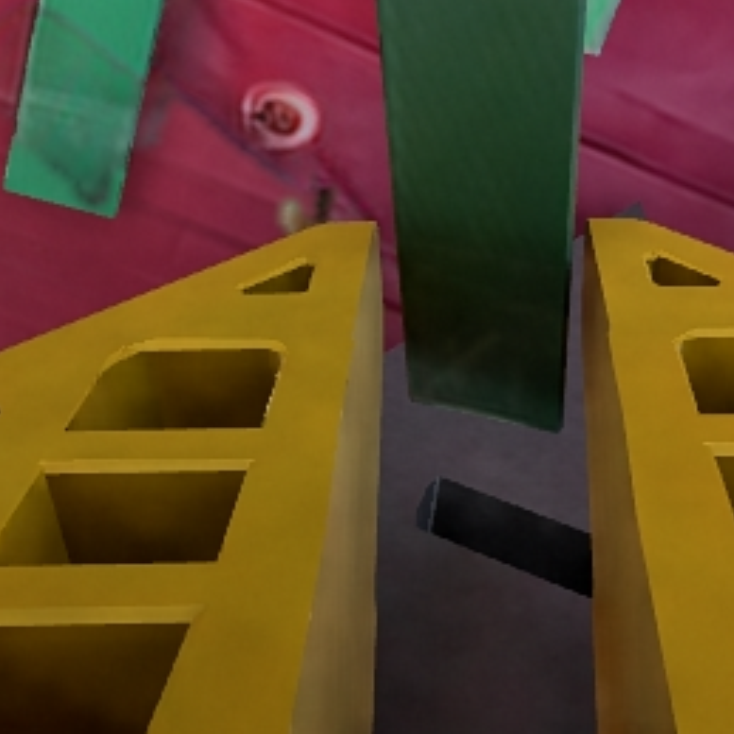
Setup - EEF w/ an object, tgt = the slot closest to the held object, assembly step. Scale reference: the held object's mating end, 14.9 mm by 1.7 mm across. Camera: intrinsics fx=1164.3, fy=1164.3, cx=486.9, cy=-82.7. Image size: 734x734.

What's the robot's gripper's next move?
Tilt the object's back end 9° right and 9° away from the camera, pivoting on its leading end. Move the object 4.9 mm right and 8.3 mm away from the camera. Then slide it straight in.

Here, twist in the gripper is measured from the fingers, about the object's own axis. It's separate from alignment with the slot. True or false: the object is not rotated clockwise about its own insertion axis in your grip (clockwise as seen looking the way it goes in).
False

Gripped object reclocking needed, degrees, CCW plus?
+20°

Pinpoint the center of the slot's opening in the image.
(514, 535)

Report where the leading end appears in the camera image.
(484, 414)

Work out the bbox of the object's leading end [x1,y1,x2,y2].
[406, 385, 564, 444]

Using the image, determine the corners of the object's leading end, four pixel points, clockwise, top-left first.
(413, 385), (564, 428), (559, 444), (406, 400)

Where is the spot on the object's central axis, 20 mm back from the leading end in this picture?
(475, 247)

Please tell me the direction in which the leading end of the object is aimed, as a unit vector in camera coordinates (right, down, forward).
[0.04, 0.87, 0.50]

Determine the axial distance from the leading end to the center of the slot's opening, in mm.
23.2

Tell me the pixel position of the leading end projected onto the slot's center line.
(551, 359)

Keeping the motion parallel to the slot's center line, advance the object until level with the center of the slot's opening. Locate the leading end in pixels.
(451, 597)
